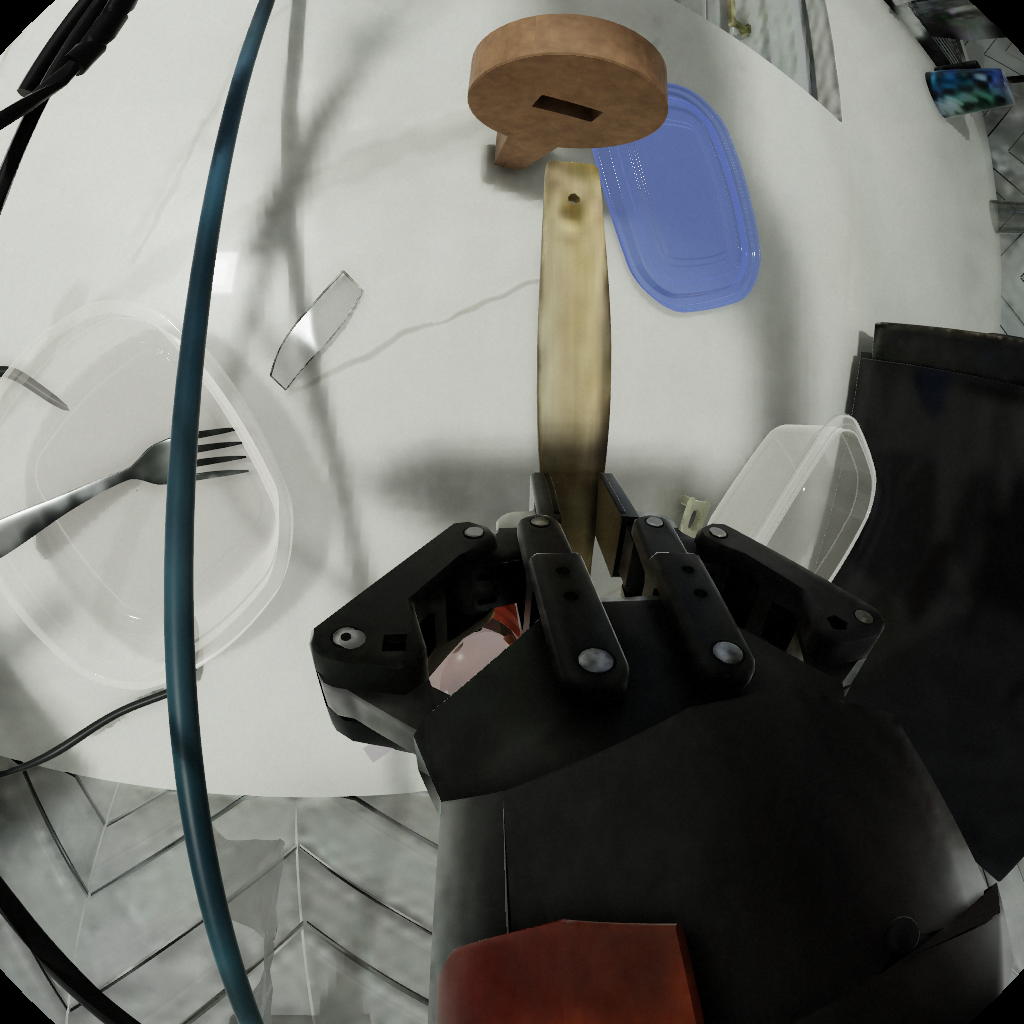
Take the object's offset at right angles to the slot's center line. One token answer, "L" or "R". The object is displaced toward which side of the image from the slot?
R

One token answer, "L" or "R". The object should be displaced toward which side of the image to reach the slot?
L

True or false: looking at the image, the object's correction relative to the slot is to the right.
False

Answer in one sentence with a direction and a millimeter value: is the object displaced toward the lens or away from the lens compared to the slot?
It is displaced 8.4 mm away from the lens.

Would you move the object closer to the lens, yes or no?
Yes

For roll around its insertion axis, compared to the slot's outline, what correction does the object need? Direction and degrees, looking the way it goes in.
Clockwise 17°

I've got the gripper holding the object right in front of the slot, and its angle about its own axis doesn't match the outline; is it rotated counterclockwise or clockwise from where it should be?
It's rotated 17° counterclockwise from where it should be.

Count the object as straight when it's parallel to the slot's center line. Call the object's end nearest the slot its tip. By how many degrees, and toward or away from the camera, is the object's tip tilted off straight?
11 degrees, away from the camera.

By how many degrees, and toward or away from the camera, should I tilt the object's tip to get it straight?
11 degrees, toward the camera.

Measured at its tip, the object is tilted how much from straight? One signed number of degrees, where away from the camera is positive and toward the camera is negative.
+11°
